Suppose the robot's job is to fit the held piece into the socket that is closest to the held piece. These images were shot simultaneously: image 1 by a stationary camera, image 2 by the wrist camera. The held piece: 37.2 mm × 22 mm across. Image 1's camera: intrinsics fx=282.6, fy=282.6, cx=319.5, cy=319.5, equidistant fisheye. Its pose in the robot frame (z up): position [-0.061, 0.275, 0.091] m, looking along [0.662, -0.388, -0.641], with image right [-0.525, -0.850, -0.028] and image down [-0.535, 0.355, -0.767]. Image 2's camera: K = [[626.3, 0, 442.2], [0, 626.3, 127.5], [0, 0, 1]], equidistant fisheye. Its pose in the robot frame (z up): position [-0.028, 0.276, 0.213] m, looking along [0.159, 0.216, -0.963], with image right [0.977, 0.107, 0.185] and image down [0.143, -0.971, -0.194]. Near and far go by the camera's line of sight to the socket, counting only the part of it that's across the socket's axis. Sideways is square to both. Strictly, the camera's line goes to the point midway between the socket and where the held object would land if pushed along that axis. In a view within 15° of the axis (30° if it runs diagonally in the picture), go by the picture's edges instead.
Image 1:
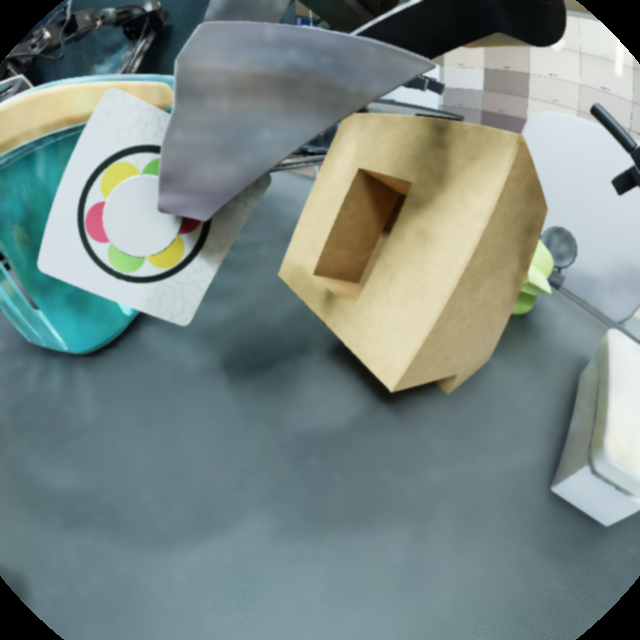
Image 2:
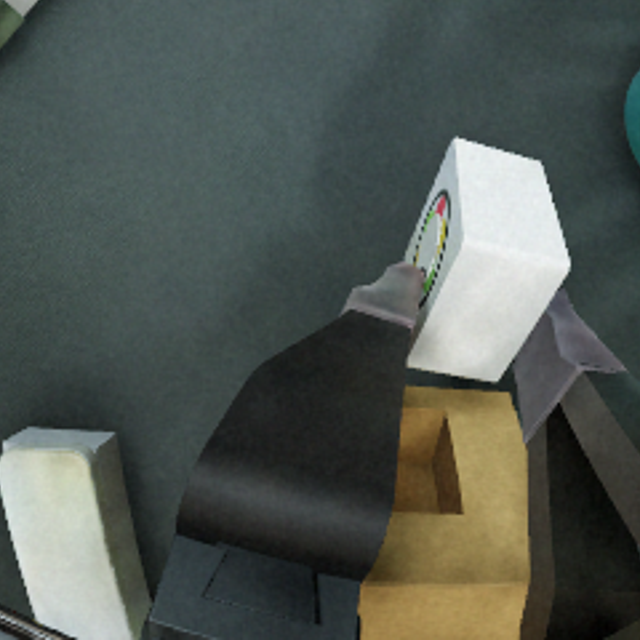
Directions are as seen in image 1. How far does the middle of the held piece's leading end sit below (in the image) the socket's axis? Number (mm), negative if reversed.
11

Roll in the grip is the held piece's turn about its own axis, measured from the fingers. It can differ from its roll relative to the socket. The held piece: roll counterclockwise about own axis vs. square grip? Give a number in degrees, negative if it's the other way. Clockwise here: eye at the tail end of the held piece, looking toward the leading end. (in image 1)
5

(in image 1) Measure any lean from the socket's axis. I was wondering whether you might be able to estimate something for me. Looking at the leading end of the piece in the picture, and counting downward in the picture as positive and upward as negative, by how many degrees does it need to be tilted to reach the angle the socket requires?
-15°

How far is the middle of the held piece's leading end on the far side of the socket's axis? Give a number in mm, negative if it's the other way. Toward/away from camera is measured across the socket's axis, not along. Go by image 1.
6

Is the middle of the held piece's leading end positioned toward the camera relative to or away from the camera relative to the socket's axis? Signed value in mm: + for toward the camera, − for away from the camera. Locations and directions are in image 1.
-6
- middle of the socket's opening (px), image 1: (356, 233)
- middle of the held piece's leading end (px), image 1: (219, 241)
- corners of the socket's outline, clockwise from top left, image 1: (358, 167), (413, 182), (353, 310), (311, 274)
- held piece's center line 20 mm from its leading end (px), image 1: (144, 204)
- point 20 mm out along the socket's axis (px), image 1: (299, 213)
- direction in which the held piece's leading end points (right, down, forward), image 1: [0.71, 0.32, 0.63]
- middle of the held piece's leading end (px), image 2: (446, 316)
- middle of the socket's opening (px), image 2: (410, 455)
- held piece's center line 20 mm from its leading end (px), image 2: (477, 256)
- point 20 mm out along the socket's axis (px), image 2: (423, 397)
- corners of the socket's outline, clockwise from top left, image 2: (364, 403), (446, 409), (465, 514), (366, 509)
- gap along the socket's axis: 36 mm
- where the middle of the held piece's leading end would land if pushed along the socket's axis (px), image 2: (421, 425)
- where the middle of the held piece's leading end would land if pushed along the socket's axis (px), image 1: (333, 264)

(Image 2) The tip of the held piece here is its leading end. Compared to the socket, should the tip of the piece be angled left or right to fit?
Right.

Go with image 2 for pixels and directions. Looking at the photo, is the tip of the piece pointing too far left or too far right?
It's pointing too far left.

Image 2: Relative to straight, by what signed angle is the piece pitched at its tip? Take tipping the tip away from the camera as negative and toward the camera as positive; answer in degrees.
-12°

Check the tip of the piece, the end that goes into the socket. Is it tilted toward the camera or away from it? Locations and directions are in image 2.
Away from it
